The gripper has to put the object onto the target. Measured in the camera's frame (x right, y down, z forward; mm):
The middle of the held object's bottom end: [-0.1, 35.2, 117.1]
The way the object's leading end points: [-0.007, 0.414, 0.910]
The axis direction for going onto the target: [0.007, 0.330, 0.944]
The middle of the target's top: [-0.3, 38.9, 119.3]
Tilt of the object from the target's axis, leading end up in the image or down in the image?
Down

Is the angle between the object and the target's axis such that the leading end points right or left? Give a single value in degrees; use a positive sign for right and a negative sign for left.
-1

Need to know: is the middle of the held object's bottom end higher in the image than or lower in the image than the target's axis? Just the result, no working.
Higher
